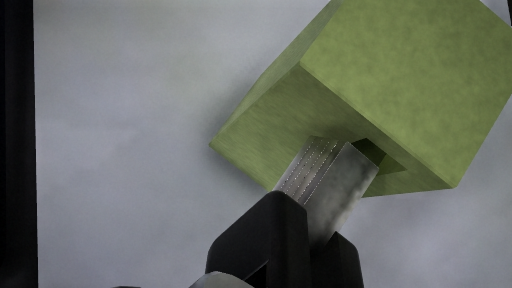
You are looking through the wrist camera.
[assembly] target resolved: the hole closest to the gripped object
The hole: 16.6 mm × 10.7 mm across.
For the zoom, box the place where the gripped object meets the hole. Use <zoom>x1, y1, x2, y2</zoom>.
<zoom>240, 78, 450, 288</zoom>
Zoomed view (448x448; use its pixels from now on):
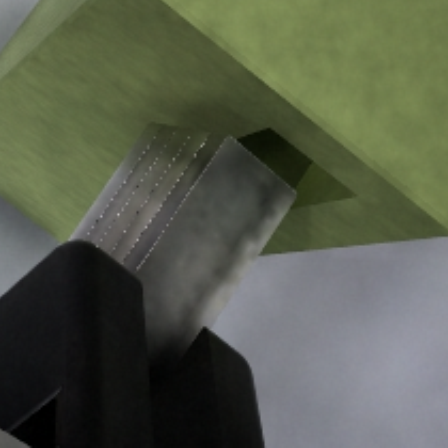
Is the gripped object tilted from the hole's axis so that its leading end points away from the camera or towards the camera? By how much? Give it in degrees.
Towards, 5.2°
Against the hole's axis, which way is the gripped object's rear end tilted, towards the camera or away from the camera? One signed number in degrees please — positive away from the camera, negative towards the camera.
5.2
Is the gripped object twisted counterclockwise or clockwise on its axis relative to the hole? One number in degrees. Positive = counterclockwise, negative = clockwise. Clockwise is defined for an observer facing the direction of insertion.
-14.9
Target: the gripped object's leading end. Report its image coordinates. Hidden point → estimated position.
(222, 153)
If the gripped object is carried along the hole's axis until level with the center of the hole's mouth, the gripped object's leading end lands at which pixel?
(230, 141)
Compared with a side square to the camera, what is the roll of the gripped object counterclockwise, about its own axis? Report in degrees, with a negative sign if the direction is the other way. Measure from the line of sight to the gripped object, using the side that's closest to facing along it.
-29.7
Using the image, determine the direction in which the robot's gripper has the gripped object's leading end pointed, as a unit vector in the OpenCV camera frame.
[0.57, -0.80, 0.17]
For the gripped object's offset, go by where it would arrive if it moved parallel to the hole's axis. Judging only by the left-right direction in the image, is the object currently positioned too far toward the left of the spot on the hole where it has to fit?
Yes
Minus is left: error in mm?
-5.4 mm
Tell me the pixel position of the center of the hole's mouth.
(276, 172)
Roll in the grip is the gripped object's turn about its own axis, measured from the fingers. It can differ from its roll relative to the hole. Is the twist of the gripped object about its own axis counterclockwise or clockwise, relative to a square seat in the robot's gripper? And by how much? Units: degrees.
Clockwise, 2.8°
